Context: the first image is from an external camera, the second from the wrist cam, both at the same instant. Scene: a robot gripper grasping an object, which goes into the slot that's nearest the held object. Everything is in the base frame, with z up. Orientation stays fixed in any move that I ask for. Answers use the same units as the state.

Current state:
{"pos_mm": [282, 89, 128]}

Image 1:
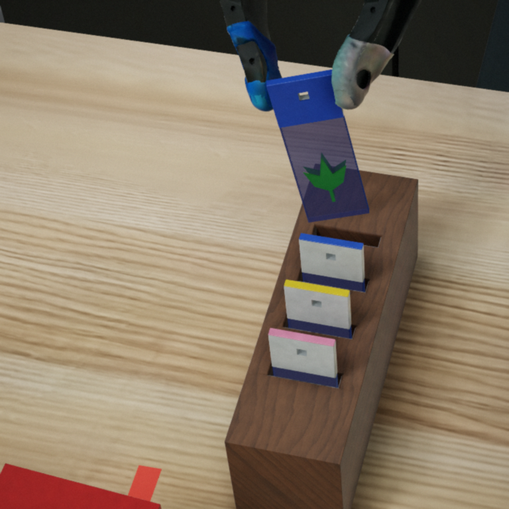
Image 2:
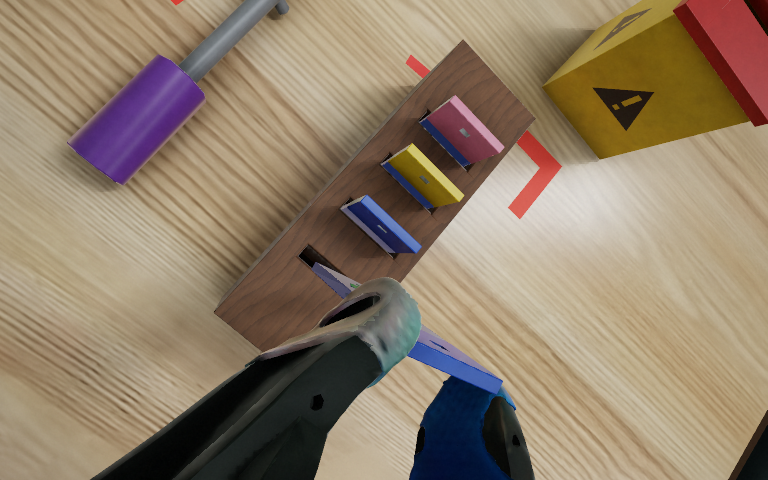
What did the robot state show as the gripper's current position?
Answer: [282, 89, 128]
